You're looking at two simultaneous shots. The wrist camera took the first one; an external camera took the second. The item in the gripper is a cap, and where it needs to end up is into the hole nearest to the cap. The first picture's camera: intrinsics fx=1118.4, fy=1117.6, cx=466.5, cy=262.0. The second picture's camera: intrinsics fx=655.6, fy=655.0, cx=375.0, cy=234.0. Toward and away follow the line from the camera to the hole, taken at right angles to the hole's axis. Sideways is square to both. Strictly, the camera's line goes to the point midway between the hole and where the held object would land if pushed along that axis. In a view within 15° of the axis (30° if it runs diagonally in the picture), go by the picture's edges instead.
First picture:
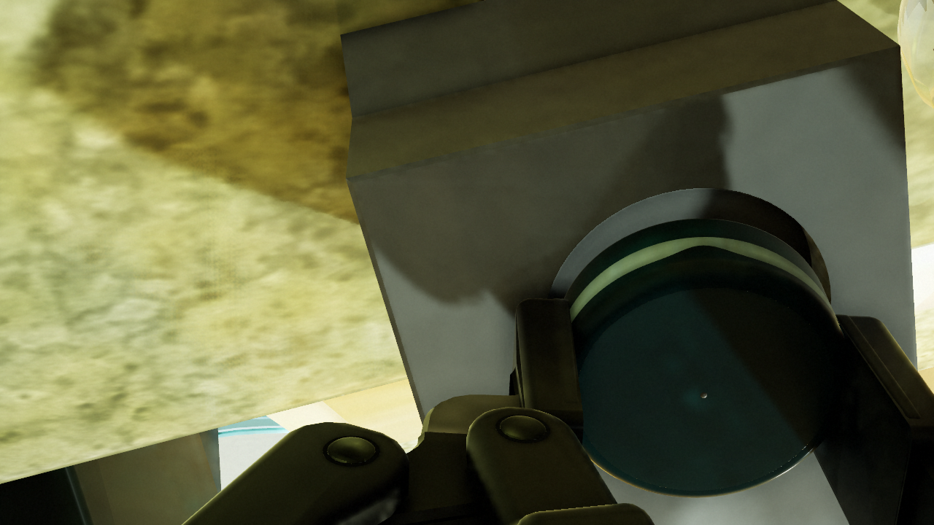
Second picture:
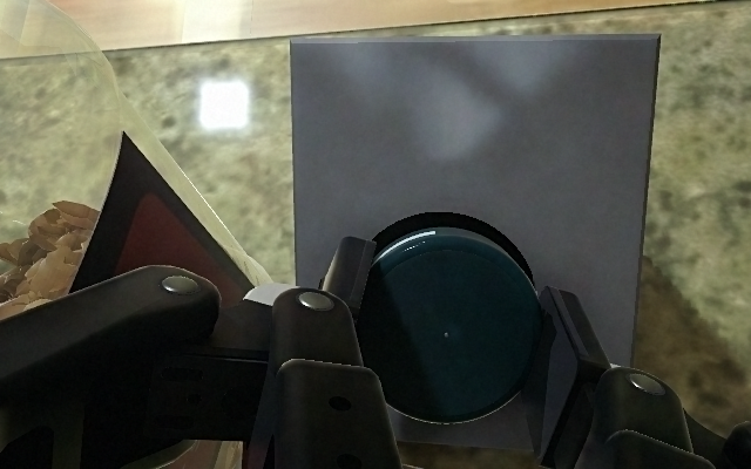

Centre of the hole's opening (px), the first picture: (687, 320)
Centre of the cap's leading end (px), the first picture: (690, 335)
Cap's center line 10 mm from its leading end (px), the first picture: (699, 375)
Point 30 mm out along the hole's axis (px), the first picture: (739, 437)
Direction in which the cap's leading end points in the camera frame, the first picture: [0.05, -0.51, 0.86]
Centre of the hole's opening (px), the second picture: (440, 305)
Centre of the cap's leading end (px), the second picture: (442, 314)
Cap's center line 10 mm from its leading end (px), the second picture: (445, 328)
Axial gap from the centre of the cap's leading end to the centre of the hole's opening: 5.1 mm
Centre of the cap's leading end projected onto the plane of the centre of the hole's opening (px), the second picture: (443, 308)
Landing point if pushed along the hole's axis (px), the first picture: (682, 318)
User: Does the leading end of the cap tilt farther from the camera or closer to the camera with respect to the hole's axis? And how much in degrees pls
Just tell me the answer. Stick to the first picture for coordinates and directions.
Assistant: Closer, 0.9 deg
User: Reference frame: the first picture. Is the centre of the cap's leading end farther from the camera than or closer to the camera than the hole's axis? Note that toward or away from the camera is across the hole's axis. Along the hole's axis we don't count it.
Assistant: Closer
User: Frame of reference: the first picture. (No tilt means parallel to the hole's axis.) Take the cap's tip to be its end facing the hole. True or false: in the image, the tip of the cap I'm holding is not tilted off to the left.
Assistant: True
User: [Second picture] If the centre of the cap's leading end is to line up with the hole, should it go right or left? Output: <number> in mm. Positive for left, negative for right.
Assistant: 0.7
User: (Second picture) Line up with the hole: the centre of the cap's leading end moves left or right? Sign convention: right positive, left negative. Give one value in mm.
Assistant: -0.7
